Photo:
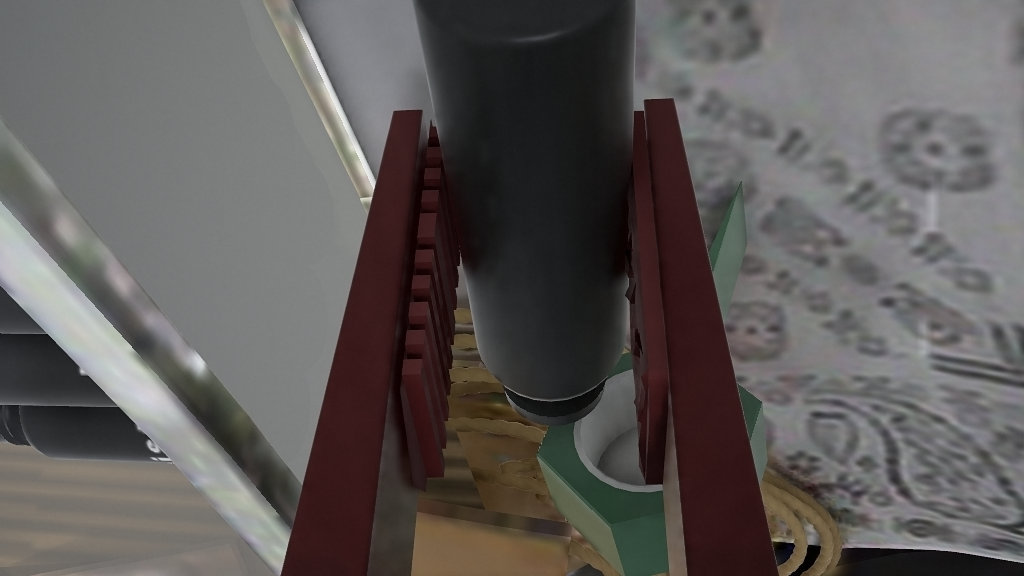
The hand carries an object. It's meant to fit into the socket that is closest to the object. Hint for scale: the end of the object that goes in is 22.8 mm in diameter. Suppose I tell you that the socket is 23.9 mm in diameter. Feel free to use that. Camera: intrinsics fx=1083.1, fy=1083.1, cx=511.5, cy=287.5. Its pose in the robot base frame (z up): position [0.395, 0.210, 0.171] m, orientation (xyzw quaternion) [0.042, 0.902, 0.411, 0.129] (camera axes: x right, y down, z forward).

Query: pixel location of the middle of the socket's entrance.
[647, 426]

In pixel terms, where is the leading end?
[554, 383]

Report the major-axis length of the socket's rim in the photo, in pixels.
137 px

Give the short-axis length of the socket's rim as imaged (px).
112 px

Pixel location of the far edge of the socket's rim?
[631, 374]

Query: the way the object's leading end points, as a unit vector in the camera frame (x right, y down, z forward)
[0.08, 0.56, 0.82]

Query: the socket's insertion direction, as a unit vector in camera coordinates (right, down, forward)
[0.22, 0.66, 0.72]

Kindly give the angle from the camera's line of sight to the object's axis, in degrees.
29.4°

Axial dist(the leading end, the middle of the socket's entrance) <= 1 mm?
no

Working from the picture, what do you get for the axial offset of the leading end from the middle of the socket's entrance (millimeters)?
15.9 mm

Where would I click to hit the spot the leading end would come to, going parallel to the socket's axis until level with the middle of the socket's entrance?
[571, 437]

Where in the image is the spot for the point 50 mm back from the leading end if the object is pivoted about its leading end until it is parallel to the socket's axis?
[483, 159]

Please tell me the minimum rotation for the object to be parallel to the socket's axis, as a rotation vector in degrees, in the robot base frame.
[6, 0, 10]

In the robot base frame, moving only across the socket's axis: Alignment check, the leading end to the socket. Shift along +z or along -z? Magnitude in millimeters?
-z, 2.9 mm

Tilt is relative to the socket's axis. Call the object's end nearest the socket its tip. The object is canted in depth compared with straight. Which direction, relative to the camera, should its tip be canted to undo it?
Toward the camera

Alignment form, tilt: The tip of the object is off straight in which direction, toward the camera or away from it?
The tip is off straight by 9.4° away from the camera.

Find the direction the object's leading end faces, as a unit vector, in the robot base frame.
[0.13, 0.99, -0.11]

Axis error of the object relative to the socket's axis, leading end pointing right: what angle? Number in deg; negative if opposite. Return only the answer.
-6.8

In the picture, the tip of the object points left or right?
left

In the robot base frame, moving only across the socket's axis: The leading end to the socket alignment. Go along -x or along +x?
-x

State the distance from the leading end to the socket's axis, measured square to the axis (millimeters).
13.5 mm
